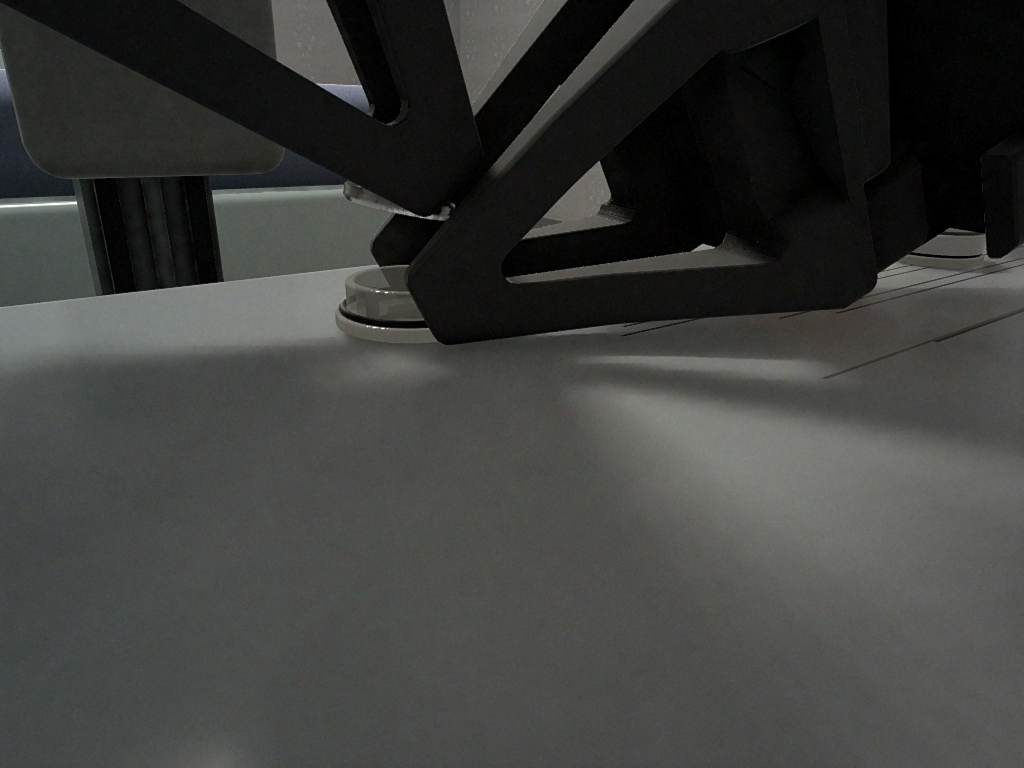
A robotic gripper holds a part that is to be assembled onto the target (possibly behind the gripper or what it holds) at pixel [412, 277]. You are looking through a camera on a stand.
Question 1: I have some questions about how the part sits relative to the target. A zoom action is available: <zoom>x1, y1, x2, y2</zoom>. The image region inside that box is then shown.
<zoom>290, 110, 550, 370</zoom>
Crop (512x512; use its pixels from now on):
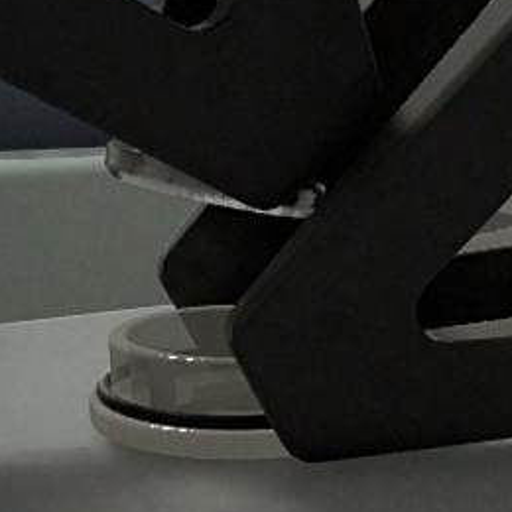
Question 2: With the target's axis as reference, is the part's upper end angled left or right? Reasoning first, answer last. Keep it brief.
Leading end at (213, 195)
10 mm back along its center line: (231, 84)
If it were straight, that would be at (209, 81)
The difference has a component of 22.4 px right
At about 11.25 px/mm, that's 22.4 / 11.25 = 2.0 mm
Its upper end leans asin(2.0 / 10) = 12° that way, so its leading end points left
Final answer: Right
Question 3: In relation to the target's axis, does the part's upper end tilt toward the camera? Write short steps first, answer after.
If it were straight, the part would be seen about 83° from end-on
It's seen about 86° from end-on
Its upper end leans 86 - 83 = 3° away from the camera, so its leading end points toward the camera
Final answer: No
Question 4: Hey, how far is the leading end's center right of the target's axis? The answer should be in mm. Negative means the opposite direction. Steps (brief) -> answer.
Leading end at (213, 195), target at (242, 329)
Gap along the axis ≈ 12.7 mm
Pushed straight on, it lands at (218, 330)
Its miss has a component of 23.7 px left
Scale that way ≈ 10.52 px/mm
Offset = 23.7 / 10.52 = 2.3 mm
Final answer: -2.3
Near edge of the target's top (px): (244, 361)
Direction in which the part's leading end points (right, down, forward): [-0.21, 0.94, 0.28]
